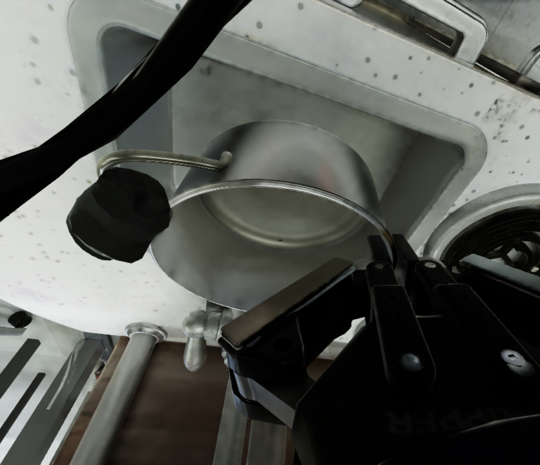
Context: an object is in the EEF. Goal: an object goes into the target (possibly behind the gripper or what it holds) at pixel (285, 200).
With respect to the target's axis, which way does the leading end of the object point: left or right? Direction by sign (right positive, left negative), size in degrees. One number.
0
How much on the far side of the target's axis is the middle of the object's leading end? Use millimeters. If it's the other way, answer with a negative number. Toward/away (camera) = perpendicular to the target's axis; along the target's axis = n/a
-17.7
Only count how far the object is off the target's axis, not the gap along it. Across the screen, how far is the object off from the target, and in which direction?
1.2 mm to the right
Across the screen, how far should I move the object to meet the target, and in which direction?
1.2 mm to the left
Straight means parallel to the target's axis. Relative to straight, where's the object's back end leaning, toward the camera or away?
It's leaning away from the camera.
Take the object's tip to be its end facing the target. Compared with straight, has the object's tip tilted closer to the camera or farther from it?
Closer to the camera.
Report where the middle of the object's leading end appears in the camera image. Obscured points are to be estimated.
[288, 192]
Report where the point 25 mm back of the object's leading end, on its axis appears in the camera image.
[284, 220]
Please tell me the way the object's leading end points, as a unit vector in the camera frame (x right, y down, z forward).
[0.00, -0.79, 0.62]
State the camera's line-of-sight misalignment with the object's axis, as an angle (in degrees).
45
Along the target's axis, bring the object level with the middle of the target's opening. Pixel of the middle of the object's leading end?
[289, 181]
